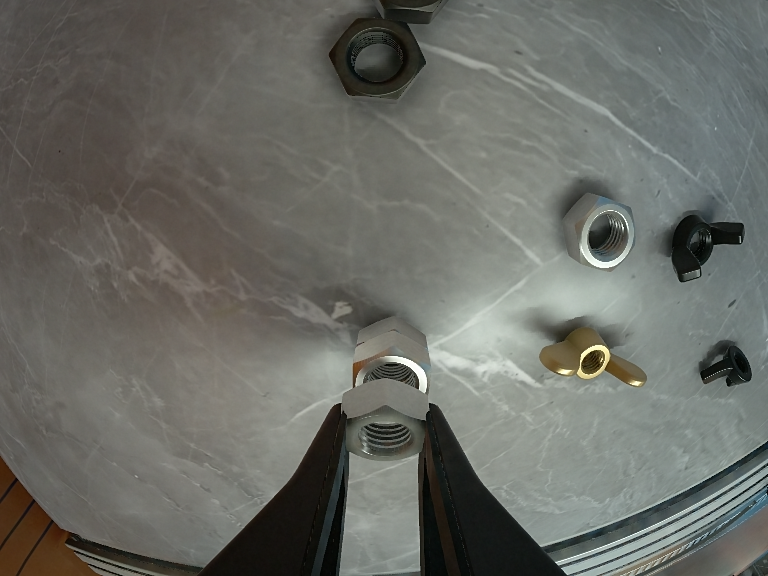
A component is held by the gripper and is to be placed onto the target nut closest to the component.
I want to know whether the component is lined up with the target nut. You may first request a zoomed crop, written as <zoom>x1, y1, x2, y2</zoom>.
<zoom>320, 300, 480, 460</zoom>
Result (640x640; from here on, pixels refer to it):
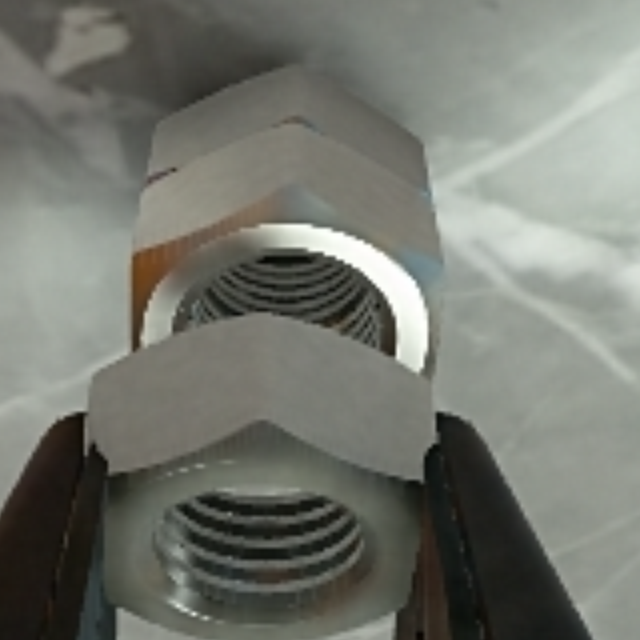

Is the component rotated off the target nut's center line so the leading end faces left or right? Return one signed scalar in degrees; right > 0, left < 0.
0

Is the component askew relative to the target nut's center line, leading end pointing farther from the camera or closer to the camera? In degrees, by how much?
closer, 11°

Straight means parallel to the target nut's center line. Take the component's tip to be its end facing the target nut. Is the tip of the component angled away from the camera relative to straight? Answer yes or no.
no

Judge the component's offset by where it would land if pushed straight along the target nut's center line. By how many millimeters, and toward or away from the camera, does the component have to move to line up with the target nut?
2.5 mm toward the camera.

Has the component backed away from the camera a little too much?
Yes

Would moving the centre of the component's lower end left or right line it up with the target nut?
right

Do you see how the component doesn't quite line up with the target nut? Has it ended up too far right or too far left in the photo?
It's ended up too far left.
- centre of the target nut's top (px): [284, 346]
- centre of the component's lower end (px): [259, 426]
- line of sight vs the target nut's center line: 36°
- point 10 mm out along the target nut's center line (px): [284, 430]
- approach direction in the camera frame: [0.02, -0.36, 0.93]
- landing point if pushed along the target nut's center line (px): [260, 371]
